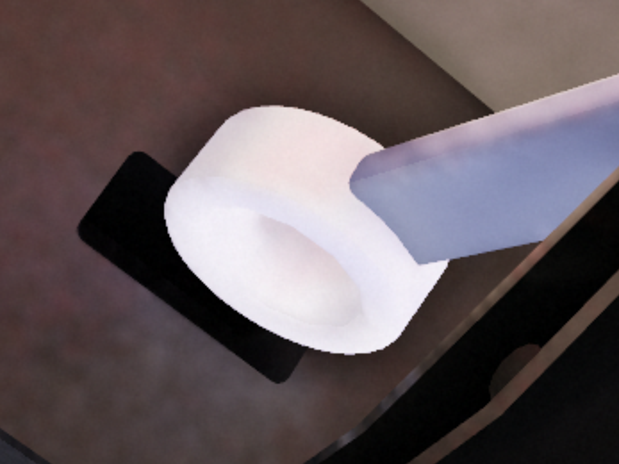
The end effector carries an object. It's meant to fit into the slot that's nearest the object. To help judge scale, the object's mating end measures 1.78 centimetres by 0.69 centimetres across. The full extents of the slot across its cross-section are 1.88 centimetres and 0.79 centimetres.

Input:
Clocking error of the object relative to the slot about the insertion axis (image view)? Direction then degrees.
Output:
CW 2 deg

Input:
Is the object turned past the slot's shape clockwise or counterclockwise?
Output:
clockwise

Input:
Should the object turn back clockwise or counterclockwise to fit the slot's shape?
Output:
counterclockwise

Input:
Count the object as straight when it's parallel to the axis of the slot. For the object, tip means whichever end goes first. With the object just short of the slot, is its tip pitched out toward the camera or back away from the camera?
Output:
Out toward the camera

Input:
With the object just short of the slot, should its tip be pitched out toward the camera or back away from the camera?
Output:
Back away from the camera

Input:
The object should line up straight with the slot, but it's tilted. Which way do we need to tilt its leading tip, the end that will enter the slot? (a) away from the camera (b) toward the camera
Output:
a

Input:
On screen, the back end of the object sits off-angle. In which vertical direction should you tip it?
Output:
Up
